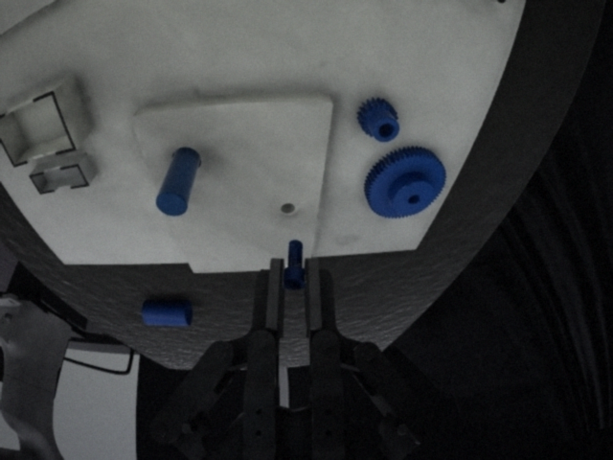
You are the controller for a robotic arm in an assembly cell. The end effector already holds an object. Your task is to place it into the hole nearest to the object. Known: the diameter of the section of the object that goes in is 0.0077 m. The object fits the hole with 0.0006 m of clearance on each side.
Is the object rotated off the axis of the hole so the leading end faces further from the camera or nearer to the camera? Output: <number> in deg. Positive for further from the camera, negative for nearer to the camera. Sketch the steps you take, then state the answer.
Leading end at (295, 243)
20 mm back along its center line: (294, 273)
If it were straight, that would be at (299, 274)
The difference has a component of 0.6 px nearer to the camera
At about 0.96 px/mm, that's 0.6 / 0.96 = 0.6 mm
Its rear end leans asin(0.6 / 20) = 2° that way, so its leading end points further from the camera
Final answer: 2
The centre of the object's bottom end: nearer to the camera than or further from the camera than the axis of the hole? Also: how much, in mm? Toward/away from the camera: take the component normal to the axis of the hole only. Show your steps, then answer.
Leading end at (295, 243), hole at (288, 208)
Gap along the axis ≈ 31.8 mm
Pushed straight in, it lands at (291, 204)
Its miss has a component of 4.0 px nearer to the camera
Scale that way ≈ 1.09 px/mm
Offset = 4.0 / 1.09 = 3.7 mm
Final answer: 3.7 mm nearer
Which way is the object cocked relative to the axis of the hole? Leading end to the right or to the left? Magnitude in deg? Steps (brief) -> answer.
Leading end at (295, 243)
20 mm back along its center line: (294, 273)
If it were straight, that would be at (299, 274)
The difference has a component of 4.8 px to the left
At about 1.92 px/mm, that's 4.8 / 1.92 = 2.5 mm
Its rear end leans asin(2.5 / 20) = 7° that way, so its leading end points to the right
Final answer: 7 deg right
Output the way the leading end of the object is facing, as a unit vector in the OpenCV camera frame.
[0.01, -0.75, 0.66]
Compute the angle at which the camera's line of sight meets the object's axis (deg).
52
